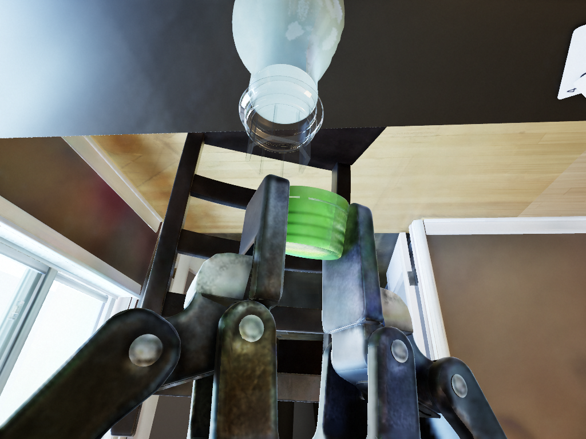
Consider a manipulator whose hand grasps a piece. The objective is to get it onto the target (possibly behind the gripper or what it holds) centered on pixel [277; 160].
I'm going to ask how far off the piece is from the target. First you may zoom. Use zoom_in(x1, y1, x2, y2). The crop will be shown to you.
zoom_in(200, 80, 390, 270)
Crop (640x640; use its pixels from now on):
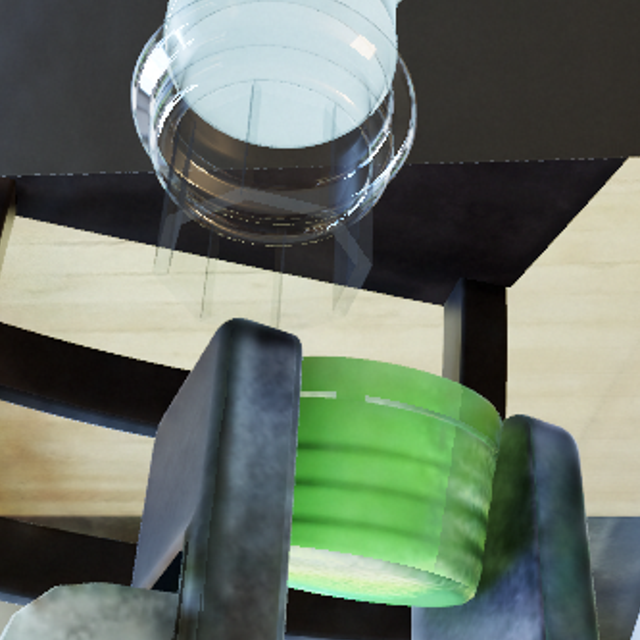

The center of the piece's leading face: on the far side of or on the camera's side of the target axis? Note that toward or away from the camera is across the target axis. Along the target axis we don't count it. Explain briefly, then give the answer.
Leading end at (370, 404), target at (261, 269)
Gap along the axis ≈ 7.8 mm
Pushed straight on, it lands at (371, 341)
Its miss has a component of 65.8 px away from the camera
Scale that way ≈ 6.63 px/mm
Offset = 65.8 / 6.63 = 9.9 mm
Answer: far side

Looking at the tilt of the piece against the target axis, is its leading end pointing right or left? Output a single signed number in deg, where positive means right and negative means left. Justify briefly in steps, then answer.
Leading end at (370, 404)
10 mm back along its center line: (353, 503)
If it were straight, that would be at (368, 494)
The difference has a component of 13.0 px left
At about 10.61 px/mm, that's 13.0 / 10.61 = 1.2 mm
Its rear end leans asin(1.2 / 10) = 7° that way, so its leading end points right
Answer: 7

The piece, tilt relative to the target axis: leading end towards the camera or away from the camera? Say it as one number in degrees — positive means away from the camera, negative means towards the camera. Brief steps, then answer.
If it were straight, the piece would be seen about 56° from end-on
It's seen about 72° from end-on
Its rear end leans 72 - 56 = 16° away from the camera, so its leading end points towards the camera
Answer: -16
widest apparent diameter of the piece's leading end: 265 px
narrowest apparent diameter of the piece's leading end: 82 px
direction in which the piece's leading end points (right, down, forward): [0.17, -0.96, 0.24]
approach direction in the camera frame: [0.04, -0.86, 0.51]
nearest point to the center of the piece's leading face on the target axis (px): (255, 336)
